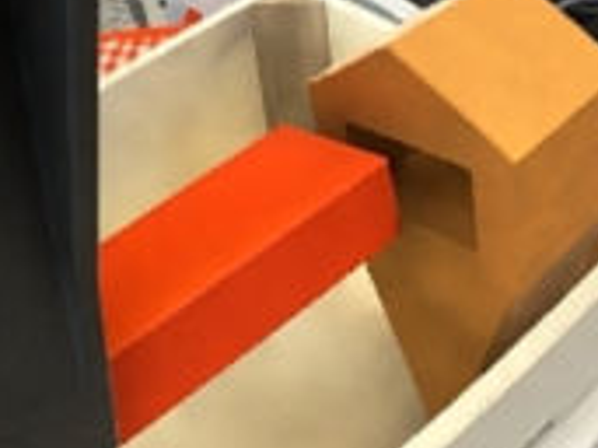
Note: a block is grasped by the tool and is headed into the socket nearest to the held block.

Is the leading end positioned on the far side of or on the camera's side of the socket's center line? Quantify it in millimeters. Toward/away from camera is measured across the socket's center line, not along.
far side, 7 mm
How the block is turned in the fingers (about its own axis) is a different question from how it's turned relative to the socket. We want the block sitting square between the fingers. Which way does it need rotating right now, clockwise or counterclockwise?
It needs rotating counterclockwise, by 5°.
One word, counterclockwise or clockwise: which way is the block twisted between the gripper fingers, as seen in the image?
clockwise
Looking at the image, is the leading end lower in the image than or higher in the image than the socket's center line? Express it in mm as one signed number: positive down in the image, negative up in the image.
-9
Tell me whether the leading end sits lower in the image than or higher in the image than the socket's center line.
higher
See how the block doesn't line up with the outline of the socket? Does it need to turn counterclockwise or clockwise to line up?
clockwise
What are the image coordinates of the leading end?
[341, 175]
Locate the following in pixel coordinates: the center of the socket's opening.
[410, 184]
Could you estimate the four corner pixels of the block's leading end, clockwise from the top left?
[282, 122], [388, 156], [404, 234], [302, 191]
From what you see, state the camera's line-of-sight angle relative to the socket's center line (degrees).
56 degrees
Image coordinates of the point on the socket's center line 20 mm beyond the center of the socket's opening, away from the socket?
[331, 245]
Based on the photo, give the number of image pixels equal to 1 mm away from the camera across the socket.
3.1
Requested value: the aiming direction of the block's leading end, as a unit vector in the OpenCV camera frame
[0.80, -0.56, 0.21]
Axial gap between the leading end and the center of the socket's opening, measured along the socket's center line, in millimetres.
6 mm
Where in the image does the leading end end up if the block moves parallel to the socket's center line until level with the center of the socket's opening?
[364, 159]
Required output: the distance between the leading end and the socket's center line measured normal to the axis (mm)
11 mm
